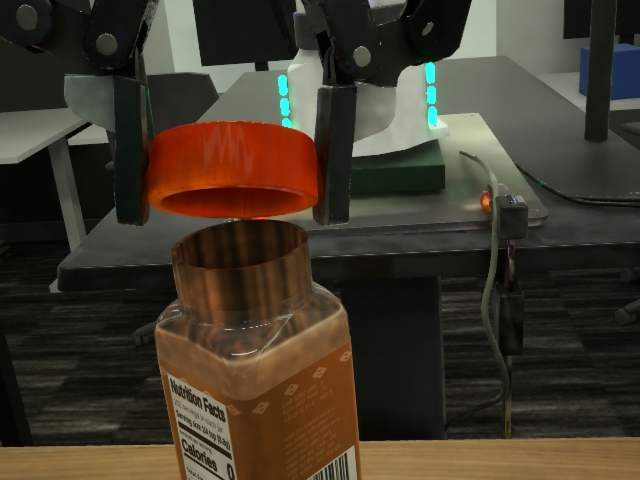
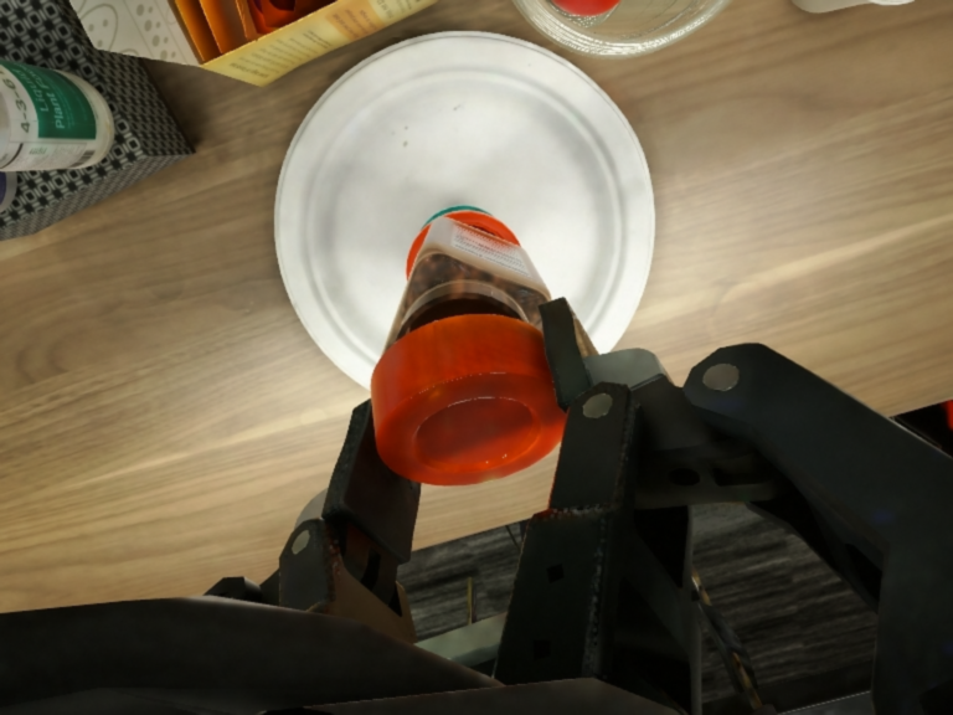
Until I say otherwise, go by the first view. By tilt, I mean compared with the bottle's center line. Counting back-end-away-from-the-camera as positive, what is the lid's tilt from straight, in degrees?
29 degrees
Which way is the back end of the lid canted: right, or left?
It's canted right.
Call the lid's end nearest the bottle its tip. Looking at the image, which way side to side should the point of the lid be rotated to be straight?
Right
